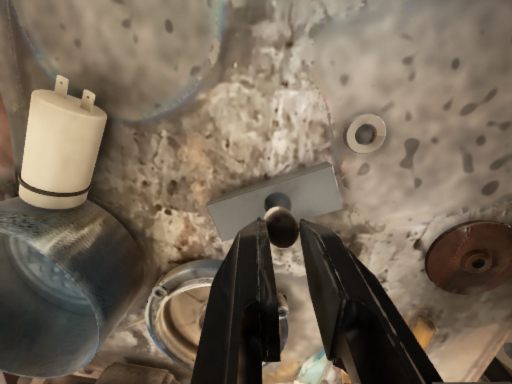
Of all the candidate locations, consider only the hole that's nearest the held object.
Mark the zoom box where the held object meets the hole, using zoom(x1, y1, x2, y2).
zoom(240, 170, 340, 270)
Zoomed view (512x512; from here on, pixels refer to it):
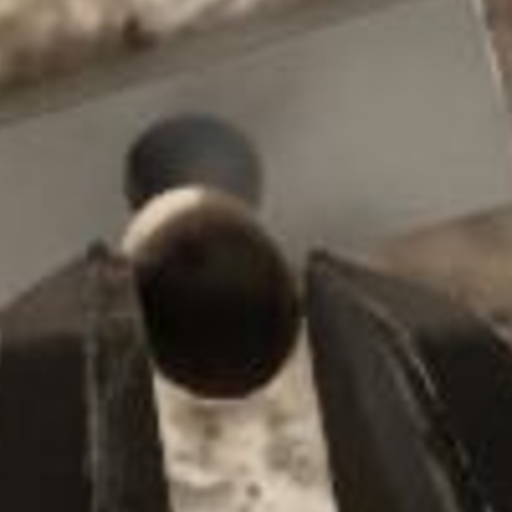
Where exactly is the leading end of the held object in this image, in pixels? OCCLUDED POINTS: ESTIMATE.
(198, 266)
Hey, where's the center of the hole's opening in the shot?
(193, 184)
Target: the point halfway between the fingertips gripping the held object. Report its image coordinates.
(207, 272)
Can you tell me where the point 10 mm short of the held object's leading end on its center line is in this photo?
(207, 295)
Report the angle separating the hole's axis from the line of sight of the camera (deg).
22 deg
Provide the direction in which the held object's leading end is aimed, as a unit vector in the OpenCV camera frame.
[0.02, -0.14, 0.99]
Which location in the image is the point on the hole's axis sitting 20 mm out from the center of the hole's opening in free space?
(196, 254)
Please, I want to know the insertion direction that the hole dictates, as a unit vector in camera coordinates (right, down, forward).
[0.08, -0.31, 0.95]
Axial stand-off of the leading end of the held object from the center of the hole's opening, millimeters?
21.0 mm
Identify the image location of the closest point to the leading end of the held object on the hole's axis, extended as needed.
(196, 259)
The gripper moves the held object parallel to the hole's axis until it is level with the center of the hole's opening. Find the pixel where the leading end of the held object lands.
(195, 190)
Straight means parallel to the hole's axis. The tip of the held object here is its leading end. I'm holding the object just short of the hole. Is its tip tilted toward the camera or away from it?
Away from the camera.
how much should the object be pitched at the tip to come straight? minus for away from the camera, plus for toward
+10°
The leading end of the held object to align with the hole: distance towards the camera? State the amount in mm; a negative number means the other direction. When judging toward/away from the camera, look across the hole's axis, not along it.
0.8
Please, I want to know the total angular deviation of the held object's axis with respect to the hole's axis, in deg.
11 deg
